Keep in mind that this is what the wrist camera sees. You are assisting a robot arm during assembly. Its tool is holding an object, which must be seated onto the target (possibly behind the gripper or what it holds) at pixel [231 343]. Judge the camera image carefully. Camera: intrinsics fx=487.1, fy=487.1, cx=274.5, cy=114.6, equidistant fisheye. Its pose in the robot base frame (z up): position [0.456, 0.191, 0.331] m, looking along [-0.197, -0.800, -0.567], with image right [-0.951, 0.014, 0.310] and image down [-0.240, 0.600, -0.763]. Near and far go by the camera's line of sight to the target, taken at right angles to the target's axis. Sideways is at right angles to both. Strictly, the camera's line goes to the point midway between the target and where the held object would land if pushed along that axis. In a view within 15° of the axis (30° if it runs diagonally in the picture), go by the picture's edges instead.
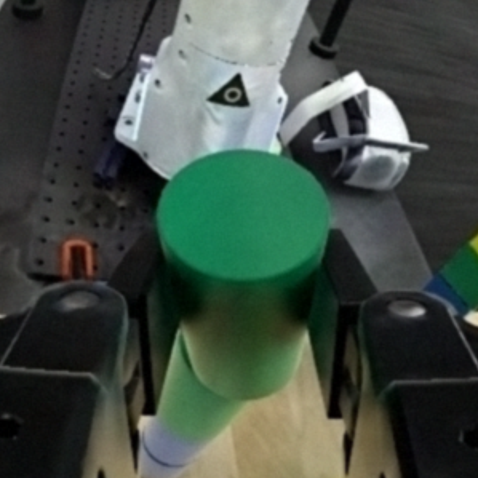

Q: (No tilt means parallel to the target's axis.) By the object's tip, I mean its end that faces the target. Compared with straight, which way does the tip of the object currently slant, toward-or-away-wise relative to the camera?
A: Away from the camera

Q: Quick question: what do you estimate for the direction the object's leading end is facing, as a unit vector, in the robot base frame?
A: [-0.27, -0.03, -0.96]

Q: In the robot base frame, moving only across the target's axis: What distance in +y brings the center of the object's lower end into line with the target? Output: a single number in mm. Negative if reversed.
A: -4.6

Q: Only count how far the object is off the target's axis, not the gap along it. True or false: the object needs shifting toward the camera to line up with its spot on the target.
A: False

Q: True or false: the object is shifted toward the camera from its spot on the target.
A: True

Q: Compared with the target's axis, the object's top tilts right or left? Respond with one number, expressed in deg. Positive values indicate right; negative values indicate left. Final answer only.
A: -13.1

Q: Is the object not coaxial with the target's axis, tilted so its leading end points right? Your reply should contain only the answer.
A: yes

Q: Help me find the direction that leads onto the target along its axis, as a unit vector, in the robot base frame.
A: [0.00, 0.00, -1.00]

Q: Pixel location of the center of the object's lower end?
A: (244, 350)

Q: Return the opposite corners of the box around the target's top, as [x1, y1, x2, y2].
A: [180, 299, 281, 391]

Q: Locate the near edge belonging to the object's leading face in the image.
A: (218, 395)

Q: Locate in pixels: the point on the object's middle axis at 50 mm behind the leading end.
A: (243, 240)

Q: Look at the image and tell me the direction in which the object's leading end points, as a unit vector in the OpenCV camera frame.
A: [-0.04, 0.78, 0.62]

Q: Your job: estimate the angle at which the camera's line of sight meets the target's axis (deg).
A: 29.0 degrees

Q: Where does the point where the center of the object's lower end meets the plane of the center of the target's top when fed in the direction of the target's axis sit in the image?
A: (238, 359)
